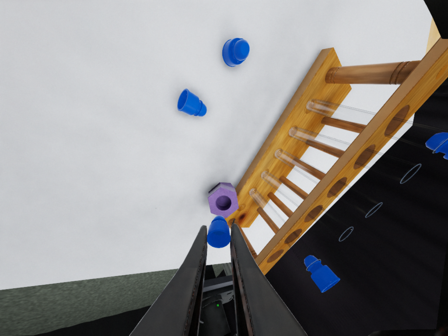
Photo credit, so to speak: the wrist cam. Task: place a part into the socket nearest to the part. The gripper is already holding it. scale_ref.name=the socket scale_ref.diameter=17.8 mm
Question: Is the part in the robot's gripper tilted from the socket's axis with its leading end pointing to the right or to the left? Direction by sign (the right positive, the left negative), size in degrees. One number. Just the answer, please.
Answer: 1

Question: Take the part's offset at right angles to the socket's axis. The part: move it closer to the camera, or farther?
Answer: Farther

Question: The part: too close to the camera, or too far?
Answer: Too close

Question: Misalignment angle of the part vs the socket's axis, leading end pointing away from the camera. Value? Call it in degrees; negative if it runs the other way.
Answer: -12

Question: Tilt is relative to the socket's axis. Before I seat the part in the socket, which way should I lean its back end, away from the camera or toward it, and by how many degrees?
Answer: Toward the camera, by 12 degrees.
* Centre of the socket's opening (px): (223, 203)
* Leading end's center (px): (219, 219)
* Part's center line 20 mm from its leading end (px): (218, 239)
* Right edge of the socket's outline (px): (231, 202)
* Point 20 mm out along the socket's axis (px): (223, 210)
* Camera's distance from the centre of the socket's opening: 15.8 cm
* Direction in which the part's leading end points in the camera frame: [-0.02, -0.33, 0.94]
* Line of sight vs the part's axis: 40°
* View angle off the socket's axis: 22°

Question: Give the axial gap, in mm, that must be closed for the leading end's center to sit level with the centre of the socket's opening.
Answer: Hard to tell at this size: roughly 31 to 47 mm. A closer look would settle it.
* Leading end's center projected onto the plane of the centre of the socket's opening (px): (219, 200)
